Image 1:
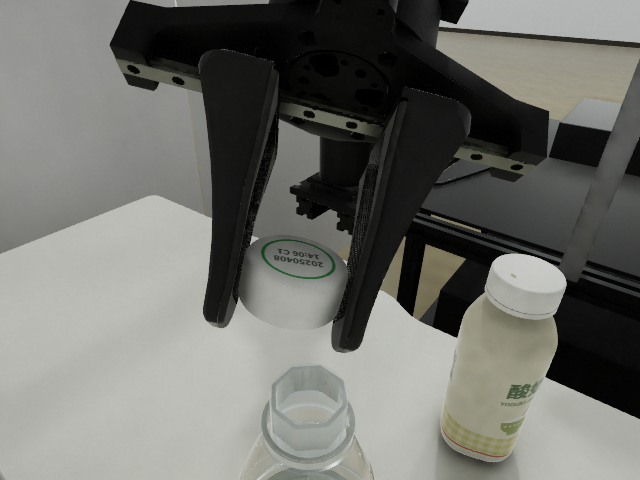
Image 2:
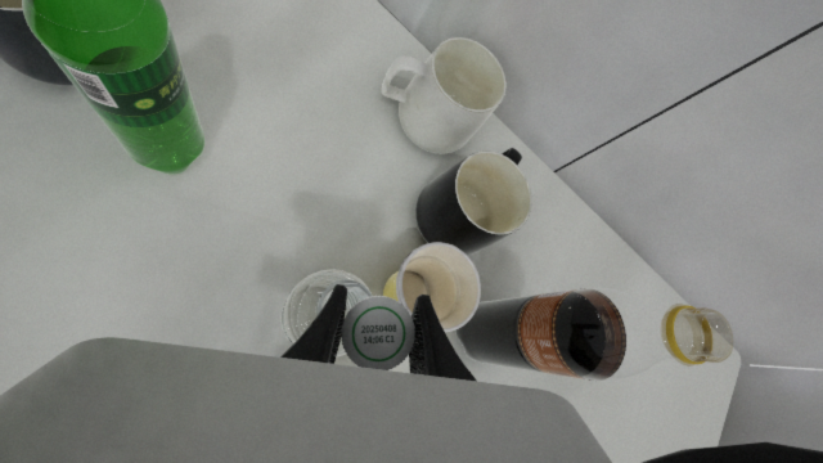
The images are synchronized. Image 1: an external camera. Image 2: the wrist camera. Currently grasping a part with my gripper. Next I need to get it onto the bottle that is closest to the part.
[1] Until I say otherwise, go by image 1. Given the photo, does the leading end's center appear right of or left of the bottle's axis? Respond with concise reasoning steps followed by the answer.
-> Leading end at (289, 297), bottle at (308, 393)
Gap along the axis ≈ 29.5 mm
Pushed straight on, it lands at (290, 364)
Its miss has a component of 18.0 px left
Scale that way ≈ 3.02 px/mm
Offset = 18.0 / 3.02 = 6.0 mm
Answer: Left
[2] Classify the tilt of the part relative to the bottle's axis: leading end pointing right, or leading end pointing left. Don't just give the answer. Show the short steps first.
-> Leading end at (289, 297)
10 mm back along its center line: (295, 270)
If it were straight, that would be at (288, 270)
The difference has a component of 7.3 px right
At about 3.39 px/mm, that's 7.3 / 3.39 = 2.2 mm
Its back end leans asin(2.2 / 10) = 13° that way, so its leading end points left
Answer: Left
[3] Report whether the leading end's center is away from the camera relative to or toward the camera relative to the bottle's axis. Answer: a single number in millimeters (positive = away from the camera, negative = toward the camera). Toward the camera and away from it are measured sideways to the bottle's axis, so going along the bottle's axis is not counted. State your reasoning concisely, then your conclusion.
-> Leading end at (289, 297), bottle at (308, 393)
Gap along the axis ≈ 29.5 mm
Pushed straight on, it lands at (290, 364)
Its miss has a component of 28.9 px away from the camera
Scale that way ≈ 2.42 px/mm
Offset = 28.9 / 2.42 = 11.9 mm
Answer: 11.9
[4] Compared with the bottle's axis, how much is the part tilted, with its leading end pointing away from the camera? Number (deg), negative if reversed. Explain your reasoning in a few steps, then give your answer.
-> If it were straight, the part would be seen about 51° from end-on
It's seen about 56° from end-on
Its back end leans 56 - 51 = 5° away from the camera, so its leading end points toward the camera
Answer: -5
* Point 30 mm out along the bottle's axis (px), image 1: (309, 322)
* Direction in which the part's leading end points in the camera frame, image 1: [-0.23, 0.87, 0.43]
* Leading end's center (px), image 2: (377, 330)
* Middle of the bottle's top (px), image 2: (351, 307)
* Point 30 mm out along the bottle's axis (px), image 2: (365, 303)
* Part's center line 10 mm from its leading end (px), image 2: (378, 332)
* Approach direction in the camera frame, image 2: [-0.35, 0.23, 0.91]
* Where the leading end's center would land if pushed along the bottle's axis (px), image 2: (362, 330)
